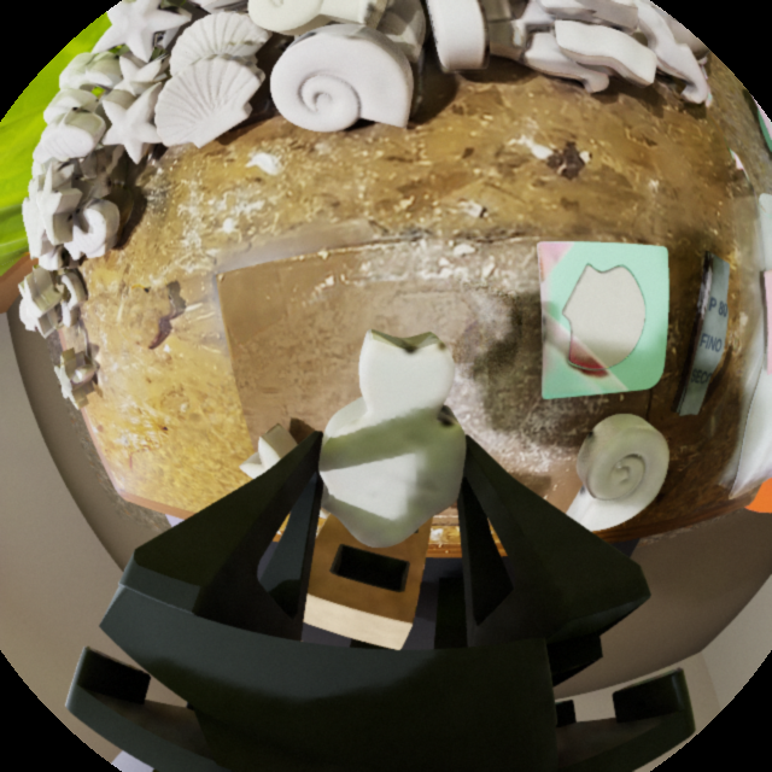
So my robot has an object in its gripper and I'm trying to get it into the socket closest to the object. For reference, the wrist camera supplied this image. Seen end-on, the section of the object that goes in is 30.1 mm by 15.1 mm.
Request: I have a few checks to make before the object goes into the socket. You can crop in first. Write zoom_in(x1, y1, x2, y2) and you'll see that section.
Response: zoom_in(130, 290, 520, 680)
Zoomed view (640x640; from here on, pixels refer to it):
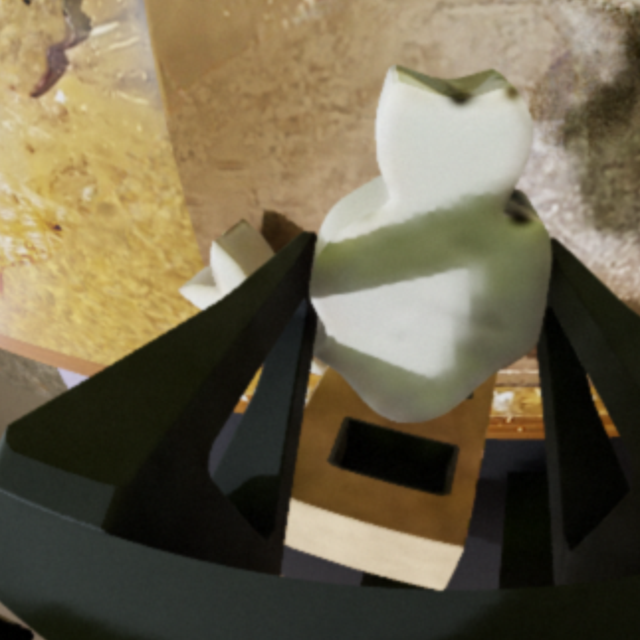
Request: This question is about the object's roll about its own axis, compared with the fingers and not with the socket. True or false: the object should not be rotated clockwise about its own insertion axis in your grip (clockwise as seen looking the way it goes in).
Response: False
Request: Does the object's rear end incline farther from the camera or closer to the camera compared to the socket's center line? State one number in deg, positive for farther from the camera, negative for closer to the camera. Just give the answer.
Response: 0
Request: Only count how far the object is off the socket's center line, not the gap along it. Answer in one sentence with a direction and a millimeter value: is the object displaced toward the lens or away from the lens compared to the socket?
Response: It is displaced 2 mm toward the lens.
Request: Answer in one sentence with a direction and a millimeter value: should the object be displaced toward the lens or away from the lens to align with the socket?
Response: It should be displaced 2 mm away from the lens.
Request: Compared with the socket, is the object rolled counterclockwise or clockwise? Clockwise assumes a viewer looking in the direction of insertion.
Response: Counterclockwise
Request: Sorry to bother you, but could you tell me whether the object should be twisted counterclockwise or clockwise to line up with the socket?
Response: Clockwise
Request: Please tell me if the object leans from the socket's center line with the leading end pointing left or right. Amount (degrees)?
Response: Left, 1°
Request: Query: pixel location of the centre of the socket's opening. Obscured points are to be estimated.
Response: (394, 455)
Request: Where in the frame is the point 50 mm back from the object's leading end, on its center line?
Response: (434, 233)
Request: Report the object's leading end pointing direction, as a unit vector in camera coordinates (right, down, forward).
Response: [-0.14, 0.91, 0.38]
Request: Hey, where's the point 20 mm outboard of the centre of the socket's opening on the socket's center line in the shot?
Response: (401, 413)
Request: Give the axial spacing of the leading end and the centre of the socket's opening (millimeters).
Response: 26 mm
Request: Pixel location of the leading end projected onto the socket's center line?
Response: (404, 398)
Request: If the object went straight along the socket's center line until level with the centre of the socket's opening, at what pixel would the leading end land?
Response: (393, 460)
